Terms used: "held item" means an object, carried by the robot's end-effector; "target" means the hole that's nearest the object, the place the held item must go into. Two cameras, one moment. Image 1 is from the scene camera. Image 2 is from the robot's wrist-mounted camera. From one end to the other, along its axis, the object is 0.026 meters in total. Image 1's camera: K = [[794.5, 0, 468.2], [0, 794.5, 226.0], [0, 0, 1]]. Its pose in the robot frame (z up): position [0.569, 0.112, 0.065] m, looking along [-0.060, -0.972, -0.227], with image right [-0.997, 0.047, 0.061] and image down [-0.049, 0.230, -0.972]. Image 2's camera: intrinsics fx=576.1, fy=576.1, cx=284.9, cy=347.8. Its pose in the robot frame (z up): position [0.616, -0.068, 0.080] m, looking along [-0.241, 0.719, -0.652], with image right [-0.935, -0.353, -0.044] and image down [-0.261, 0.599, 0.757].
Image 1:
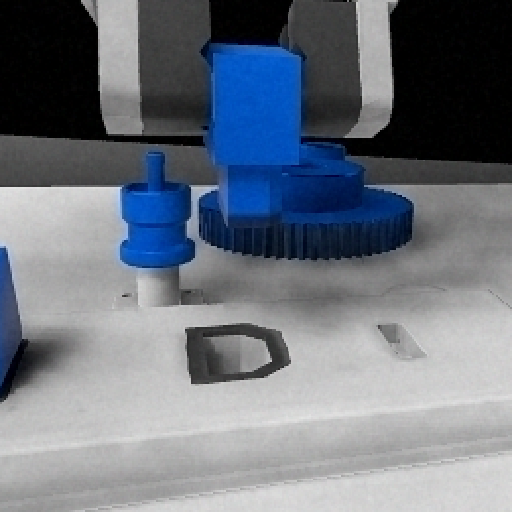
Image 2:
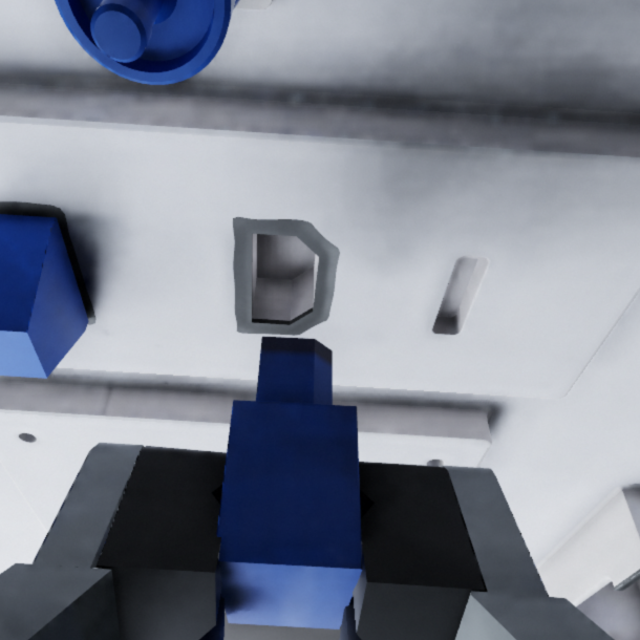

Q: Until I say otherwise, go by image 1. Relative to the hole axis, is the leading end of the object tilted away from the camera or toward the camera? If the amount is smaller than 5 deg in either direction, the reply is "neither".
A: neither

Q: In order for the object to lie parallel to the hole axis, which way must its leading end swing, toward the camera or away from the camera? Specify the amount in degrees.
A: 2 deg toward

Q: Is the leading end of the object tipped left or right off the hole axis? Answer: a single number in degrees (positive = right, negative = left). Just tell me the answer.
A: 0

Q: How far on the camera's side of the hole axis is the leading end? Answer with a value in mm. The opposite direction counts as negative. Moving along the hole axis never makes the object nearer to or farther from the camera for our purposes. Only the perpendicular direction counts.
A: -4.3

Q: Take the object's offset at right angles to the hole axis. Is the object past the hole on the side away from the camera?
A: Yes
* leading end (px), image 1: (248, 214)
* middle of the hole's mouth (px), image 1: (237, 350)
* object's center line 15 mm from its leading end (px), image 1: (248, 121)
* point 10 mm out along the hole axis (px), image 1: (237, 291)
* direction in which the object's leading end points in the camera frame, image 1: [-0.07, 0.96, 0.27]
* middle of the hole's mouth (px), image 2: (283, 284)
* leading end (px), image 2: (295, 379)
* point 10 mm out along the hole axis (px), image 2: (280, 332)
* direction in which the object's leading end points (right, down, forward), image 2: [0.05, -0.78, 0.62]
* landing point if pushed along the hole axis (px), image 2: (300, 264)
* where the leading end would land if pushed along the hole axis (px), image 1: (249, 339)
